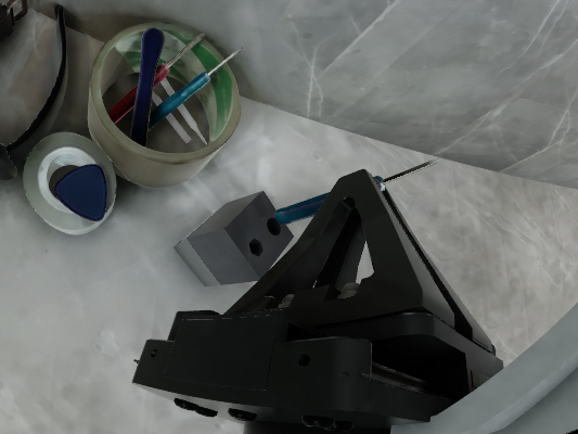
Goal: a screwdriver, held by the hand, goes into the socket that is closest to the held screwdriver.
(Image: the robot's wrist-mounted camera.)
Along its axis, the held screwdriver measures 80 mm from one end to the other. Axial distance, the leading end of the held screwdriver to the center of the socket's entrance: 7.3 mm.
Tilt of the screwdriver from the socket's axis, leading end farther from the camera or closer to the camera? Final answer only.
closer
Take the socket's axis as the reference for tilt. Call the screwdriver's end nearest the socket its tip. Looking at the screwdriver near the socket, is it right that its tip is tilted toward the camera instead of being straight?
Yes
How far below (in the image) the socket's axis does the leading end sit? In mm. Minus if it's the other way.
-3.7
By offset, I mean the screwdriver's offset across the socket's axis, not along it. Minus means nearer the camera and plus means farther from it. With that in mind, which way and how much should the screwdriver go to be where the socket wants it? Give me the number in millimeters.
+3.6 mm
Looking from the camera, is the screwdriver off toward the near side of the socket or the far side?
Near side
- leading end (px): (277, 217)
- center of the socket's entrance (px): (273, 226)
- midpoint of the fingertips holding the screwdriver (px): (363, 183)
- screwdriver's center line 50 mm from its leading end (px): (371, 186)
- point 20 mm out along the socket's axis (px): (305, 218)
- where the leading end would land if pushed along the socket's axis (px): (266, 220)
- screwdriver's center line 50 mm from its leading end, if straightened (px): (369, 188)
